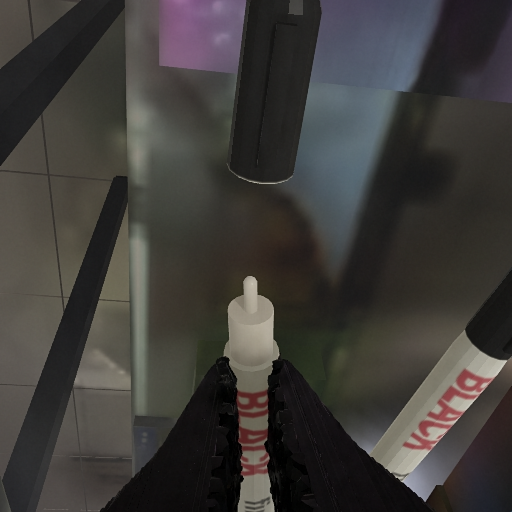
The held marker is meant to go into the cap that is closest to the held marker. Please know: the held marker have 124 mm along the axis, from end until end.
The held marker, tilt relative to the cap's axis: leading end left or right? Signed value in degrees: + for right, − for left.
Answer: -8
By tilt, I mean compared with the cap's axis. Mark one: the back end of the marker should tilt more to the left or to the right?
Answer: left
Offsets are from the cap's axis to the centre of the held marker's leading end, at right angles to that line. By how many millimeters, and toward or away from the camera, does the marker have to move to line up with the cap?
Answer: 9.5 mm away from the camera.
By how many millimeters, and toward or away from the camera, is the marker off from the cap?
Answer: 9.5 mm toward the camera.
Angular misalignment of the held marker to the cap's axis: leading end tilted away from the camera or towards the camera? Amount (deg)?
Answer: Towards, 1°
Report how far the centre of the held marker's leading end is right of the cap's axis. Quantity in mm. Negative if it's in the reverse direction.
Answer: +0.9
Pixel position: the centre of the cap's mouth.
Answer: (260, 168)
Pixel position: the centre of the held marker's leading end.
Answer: (250, 277)
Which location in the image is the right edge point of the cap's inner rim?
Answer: (288, 173)
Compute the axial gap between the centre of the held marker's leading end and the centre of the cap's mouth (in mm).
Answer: 13.8 mm
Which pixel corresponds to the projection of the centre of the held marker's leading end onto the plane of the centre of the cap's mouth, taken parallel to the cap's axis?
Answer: (262, 200)
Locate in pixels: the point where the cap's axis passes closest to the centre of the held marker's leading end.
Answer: (249, 242)
